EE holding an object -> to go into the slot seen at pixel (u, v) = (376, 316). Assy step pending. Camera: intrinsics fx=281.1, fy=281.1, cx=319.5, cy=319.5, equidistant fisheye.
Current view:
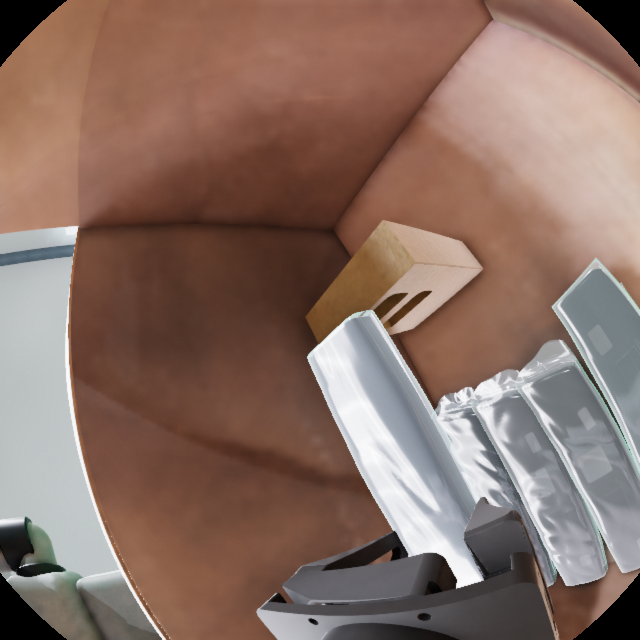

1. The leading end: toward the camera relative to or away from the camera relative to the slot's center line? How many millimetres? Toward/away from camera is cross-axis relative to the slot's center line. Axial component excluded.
Can't tell exactly from this view: somewhere between 31 mm toward and 21 mm toward. I'd look again from closer, or from another side.

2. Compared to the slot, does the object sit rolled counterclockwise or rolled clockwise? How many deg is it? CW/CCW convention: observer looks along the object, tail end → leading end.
5° clockwise

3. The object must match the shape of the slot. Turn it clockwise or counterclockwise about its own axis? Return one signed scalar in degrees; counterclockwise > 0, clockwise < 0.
5

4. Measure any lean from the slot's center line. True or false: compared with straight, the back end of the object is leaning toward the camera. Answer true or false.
false

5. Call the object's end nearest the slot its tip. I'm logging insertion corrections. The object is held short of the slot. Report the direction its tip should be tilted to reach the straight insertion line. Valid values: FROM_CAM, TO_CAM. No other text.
FROM_CAM
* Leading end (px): (337, 335)
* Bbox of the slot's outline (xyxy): [348, 292, 407, 337]
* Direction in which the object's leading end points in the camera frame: [-0.46, -0.82, 0.34]
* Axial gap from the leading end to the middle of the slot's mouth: 6 mm
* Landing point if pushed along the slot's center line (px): (333, 327)
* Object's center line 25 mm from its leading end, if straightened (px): (356, 371)
